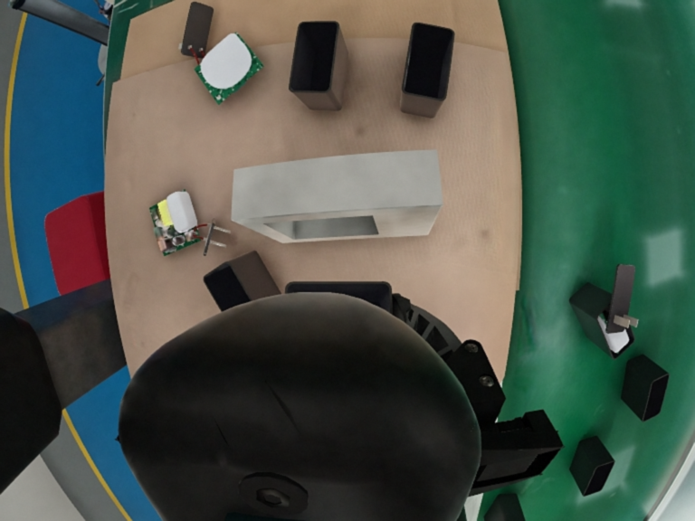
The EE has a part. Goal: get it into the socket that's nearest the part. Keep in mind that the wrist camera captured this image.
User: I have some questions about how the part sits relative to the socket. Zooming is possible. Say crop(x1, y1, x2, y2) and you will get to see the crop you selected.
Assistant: crop(210, 110, 470, 370)
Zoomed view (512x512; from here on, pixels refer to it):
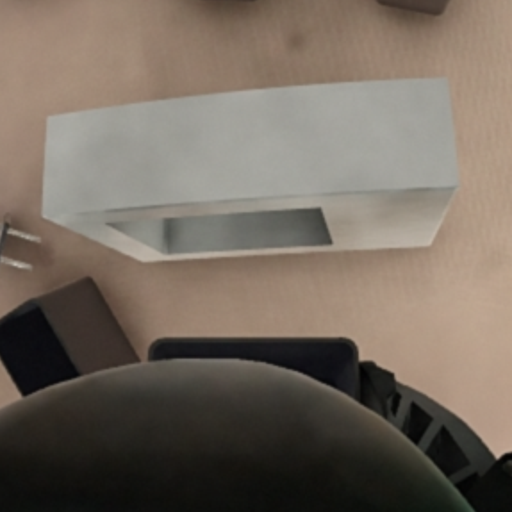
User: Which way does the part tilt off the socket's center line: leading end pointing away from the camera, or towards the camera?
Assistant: Away
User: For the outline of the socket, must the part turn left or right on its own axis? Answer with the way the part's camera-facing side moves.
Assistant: Left
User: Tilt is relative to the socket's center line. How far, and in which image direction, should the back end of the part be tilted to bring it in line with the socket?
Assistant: 2° to the right
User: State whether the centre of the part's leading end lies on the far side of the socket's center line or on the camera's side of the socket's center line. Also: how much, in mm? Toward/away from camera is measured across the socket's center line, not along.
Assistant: Unclear from this view: probably between 13 mm to the camera's side and 1 mm to the camera's side. A closer look or another angle would help.
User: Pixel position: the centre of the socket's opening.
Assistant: (230, 234)
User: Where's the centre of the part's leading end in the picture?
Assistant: (255, 358)
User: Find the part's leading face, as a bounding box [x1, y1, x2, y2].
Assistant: [152, 336, 354, 374]
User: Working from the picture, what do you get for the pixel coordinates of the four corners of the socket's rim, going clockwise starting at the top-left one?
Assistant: (103, 223), (321, 207), (333, 245), (164, 254)
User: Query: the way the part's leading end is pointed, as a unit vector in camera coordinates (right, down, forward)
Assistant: [0.00, -0.95, 0.32]
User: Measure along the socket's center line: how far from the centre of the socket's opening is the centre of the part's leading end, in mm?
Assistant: 38 mm
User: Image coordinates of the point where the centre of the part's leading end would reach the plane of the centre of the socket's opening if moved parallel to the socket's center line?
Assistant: (252, 232)
